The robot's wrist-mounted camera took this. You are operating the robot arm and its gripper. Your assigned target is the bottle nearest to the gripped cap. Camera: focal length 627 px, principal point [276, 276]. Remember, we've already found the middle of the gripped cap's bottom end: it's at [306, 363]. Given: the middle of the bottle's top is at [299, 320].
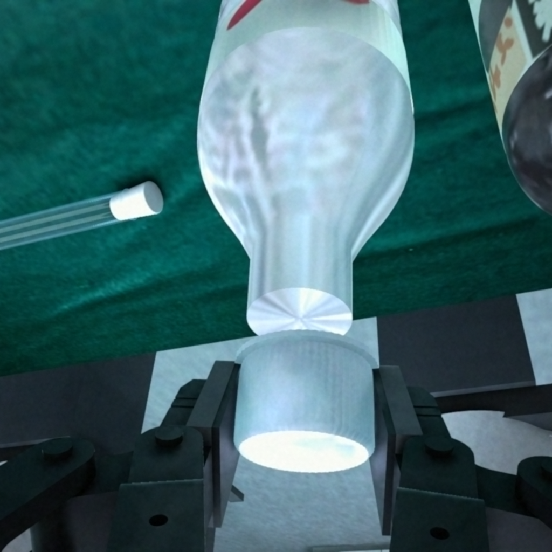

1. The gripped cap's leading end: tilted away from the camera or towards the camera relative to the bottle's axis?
towards
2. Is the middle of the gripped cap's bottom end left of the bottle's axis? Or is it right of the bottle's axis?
right
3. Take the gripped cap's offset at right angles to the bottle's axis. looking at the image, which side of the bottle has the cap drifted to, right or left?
right
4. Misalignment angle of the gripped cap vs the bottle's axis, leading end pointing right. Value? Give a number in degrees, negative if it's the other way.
1
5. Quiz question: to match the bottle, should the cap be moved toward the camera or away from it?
Toward it
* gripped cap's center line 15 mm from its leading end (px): [304, 423]
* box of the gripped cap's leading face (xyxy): [235, 329, 378, 392]
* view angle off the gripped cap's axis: 64°
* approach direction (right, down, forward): [0.05, -0.79, 0.61]
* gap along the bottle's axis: 10 mm
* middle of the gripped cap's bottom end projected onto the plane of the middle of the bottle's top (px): [307, 329]
